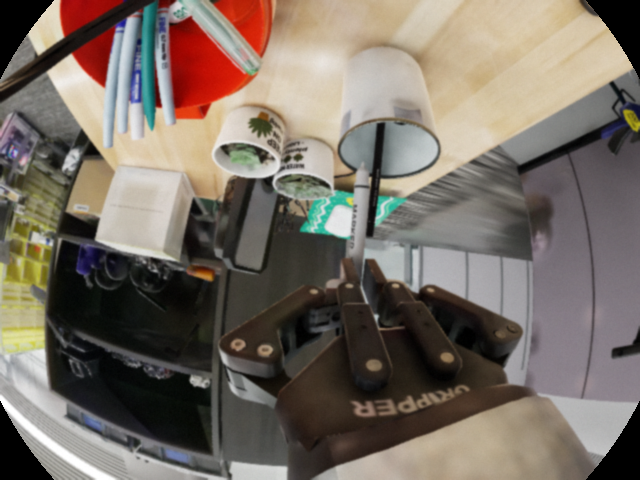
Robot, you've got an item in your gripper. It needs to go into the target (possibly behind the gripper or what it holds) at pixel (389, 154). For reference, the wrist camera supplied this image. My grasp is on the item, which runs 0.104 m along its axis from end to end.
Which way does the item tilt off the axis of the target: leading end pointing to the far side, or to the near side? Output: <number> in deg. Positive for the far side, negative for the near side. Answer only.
-21
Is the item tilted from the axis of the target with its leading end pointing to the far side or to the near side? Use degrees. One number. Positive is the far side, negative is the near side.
-21
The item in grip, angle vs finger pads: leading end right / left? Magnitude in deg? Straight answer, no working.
1° right
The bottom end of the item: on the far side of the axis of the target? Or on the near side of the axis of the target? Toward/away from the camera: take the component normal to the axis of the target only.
Near side
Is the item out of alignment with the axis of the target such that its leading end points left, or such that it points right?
Right
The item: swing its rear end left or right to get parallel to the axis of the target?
Right
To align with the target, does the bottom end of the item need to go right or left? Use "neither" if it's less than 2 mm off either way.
Right
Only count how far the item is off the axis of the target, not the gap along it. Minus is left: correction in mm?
19 mm
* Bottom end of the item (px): [363, 161]
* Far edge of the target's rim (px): [388, 178]
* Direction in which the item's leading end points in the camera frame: [0.06, -0.99, -0.12]
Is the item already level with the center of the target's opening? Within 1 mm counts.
No
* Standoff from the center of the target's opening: 0.9 cm
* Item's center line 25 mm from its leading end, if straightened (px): [362, 194]
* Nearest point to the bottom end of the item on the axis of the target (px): [390, 165]
